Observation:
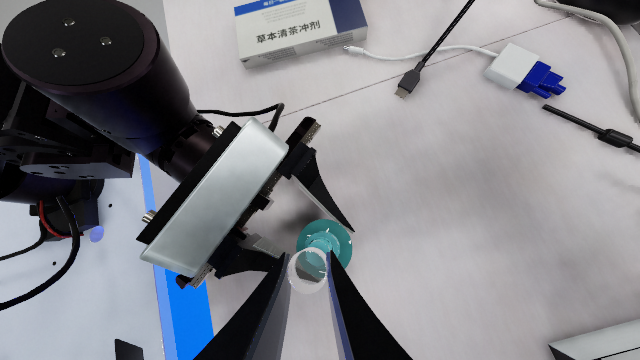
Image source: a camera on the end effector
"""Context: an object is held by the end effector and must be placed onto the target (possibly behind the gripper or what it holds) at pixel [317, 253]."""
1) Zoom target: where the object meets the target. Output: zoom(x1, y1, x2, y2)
zoom(290, 220, 390, 320)
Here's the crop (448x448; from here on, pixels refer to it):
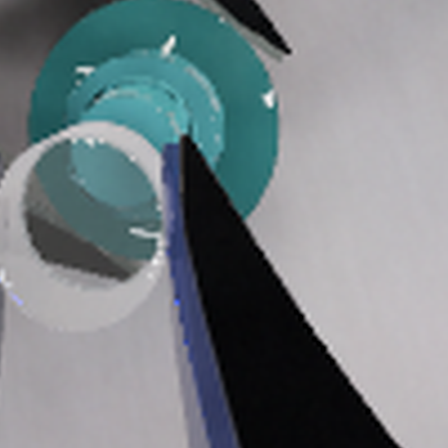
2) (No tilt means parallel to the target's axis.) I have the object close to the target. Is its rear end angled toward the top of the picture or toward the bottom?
Top
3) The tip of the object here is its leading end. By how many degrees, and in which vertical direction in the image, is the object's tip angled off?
3° down
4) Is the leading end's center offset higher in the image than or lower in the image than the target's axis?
Lower
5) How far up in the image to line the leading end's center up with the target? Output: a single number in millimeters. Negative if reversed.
6.4
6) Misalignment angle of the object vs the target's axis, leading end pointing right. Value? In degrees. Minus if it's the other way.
-3
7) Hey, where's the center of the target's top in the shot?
(123, 151)
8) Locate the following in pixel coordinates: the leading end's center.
(97, 204)
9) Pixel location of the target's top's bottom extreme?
(123, 210)
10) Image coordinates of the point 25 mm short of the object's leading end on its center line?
(76, 230)
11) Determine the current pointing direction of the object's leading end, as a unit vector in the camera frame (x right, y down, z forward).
[0.05, 0.29, 0.96]
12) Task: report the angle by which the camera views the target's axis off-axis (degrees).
9°
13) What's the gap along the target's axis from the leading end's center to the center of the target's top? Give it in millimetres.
Can't tell exactly from nearly end-on: about 0 to 8 mm. A side view would settle it.
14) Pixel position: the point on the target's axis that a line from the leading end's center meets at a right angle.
(121, 153)
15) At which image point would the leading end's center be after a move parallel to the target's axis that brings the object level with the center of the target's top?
(99, 202)
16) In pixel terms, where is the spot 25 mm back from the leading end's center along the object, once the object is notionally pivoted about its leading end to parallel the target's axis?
(61, 245)
